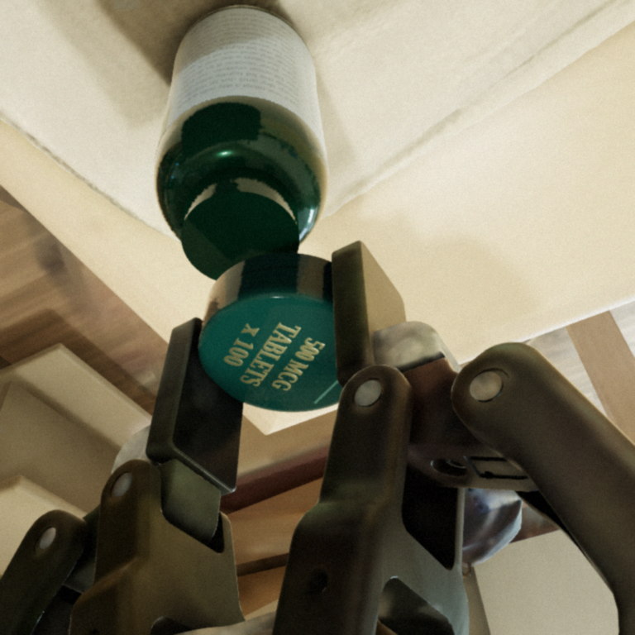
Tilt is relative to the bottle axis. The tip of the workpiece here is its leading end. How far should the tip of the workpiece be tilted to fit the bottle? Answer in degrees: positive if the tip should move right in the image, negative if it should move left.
-5°

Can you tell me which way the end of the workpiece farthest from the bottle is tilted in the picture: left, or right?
Left

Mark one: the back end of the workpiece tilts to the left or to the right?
left

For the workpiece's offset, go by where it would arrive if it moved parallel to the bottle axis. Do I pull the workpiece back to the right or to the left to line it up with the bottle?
left

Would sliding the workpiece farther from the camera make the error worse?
Yes
